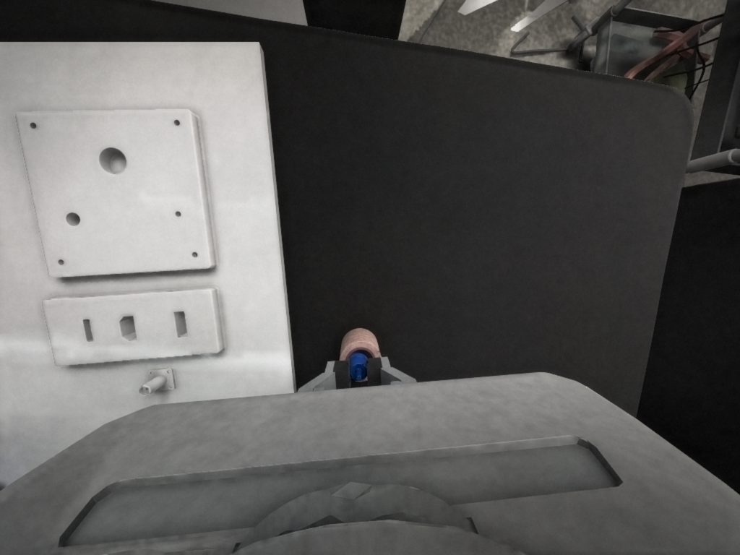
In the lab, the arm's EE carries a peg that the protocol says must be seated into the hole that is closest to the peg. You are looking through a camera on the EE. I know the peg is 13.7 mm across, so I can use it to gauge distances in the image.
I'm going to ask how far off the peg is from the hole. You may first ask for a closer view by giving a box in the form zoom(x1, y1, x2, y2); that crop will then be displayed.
zoom(300, 320, 400, 420)
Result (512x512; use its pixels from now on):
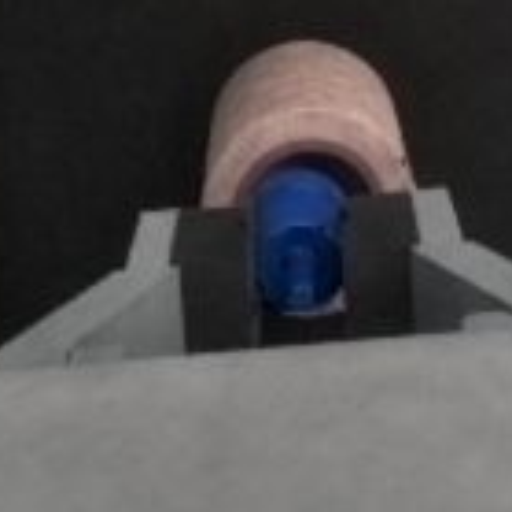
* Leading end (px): x=298, y=213
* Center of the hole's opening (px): x=309, y=214
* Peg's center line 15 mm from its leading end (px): x=299, y=270
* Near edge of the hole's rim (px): x=306, y=150
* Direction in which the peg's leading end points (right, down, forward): [-0.06, -0.13, 0.99]
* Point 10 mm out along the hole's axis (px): x=311, y=248
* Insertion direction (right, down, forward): [-0.07, -0.10, 0.99]
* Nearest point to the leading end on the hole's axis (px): x=310, y=226
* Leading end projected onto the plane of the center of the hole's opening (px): x=297, y=201

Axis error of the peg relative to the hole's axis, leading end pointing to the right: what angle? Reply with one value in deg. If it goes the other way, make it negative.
1

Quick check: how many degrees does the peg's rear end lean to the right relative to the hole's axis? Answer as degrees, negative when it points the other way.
-1

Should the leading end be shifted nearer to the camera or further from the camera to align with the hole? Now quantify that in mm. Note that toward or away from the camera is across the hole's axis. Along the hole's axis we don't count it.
2 mm further
